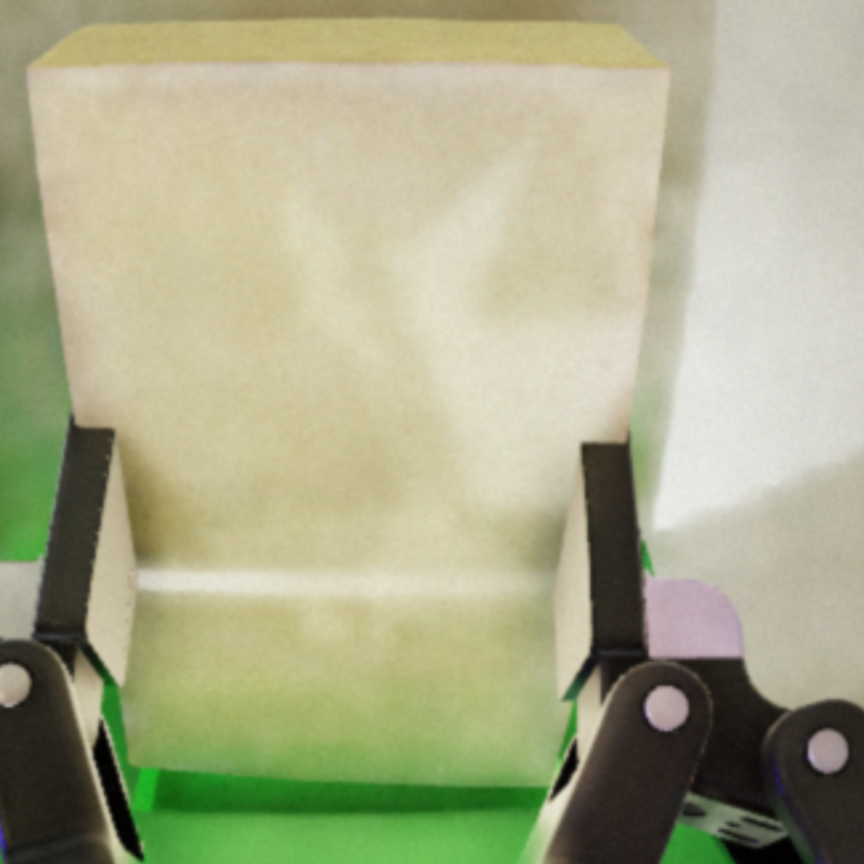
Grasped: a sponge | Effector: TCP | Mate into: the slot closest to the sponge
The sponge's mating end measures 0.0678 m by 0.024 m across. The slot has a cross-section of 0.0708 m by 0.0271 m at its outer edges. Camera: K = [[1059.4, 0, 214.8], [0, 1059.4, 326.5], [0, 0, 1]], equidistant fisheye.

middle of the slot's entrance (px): (348, 749)
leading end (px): (343, 730)
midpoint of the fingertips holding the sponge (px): (351, 385)
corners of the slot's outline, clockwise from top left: (157, 690), (548, 681), (565, 805), (131, 810)
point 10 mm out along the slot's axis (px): (345, 713)
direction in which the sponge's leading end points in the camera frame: [0.05, 0.89, 0.44]
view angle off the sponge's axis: 42 degrees
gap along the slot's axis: 6 mm
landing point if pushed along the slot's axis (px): (345, 751)
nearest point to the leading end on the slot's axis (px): (347, 729)

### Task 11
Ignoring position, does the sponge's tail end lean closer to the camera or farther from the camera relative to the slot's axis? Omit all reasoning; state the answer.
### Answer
farther

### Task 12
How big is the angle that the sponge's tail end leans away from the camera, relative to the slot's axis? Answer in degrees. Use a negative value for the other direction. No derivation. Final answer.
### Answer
3

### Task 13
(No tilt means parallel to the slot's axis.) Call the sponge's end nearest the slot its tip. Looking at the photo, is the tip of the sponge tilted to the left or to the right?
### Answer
To the left.

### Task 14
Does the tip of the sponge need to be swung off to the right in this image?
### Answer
Yes.

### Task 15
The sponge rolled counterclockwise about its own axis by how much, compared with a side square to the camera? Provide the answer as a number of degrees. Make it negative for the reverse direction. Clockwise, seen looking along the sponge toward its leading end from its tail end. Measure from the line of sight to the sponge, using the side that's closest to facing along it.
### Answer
-1
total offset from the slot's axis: 1 mm
